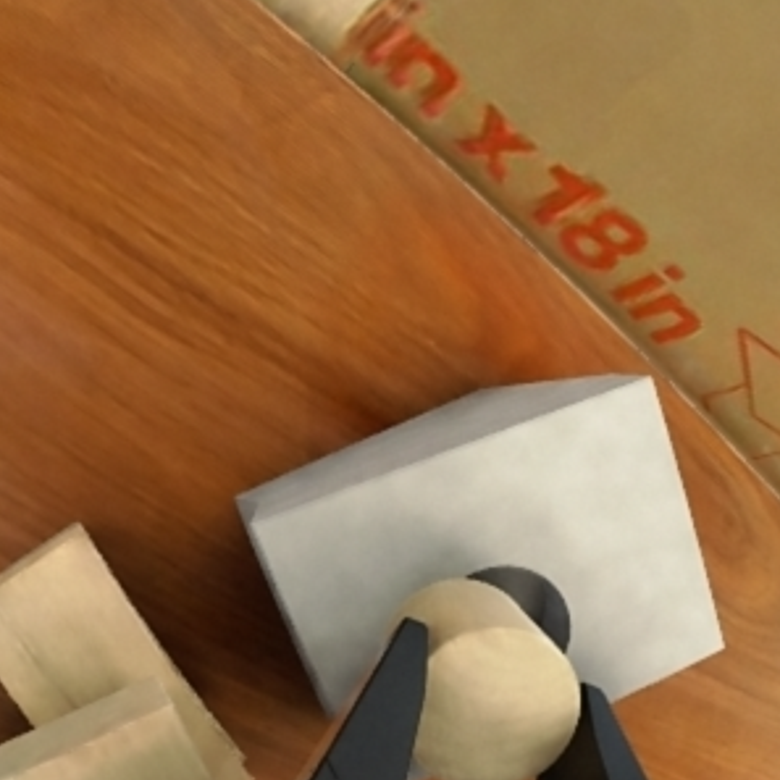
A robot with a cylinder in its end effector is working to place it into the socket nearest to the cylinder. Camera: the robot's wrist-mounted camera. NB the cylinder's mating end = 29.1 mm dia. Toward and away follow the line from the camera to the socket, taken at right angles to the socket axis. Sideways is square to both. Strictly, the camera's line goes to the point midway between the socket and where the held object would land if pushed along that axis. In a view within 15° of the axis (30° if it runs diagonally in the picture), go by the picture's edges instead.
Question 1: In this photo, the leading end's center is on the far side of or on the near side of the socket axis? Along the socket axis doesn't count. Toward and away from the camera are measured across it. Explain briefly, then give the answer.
Leading end at x=456, y=649, socket at x=501, y=635
Gap along the axis ≈ 8.1 mm
Pushed straight in, it lands at x=449, y=635
Its miss has a component of 25.7 px to the near side
Scale that way ≈ 4.46 px/mm
Offset = 25.7 / 4.46 = 5.8 mm
Answer: Near side
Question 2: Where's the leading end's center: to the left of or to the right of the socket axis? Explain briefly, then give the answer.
Leading end at x=456, y=649, socket at x=501, y=635
Gap along the axis ≈ 8.1 mm
Pushed straight in, it lands at x=449, y=635
Its miss has a component of 44.2 px left
Scale that way ≈ 4.88 px/mm
Offset = 44.2 / 4.88 = 9.1 mm
Answer: Left
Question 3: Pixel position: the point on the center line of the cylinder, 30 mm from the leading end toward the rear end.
x=495, y=713
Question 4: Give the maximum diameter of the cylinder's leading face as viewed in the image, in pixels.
149 px
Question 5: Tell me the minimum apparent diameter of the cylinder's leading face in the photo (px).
136 px
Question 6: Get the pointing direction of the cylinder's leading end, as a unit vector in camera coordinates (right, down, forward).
[-0.26, -0.07, 0.96]
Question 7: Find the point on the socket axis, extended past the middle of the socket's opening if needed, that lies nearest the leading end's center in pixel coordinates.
x=510, y=649
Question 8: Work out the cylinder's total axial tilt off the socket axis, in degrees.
2°
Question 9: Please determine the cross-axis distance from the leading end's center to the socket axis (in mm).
10.7 mm
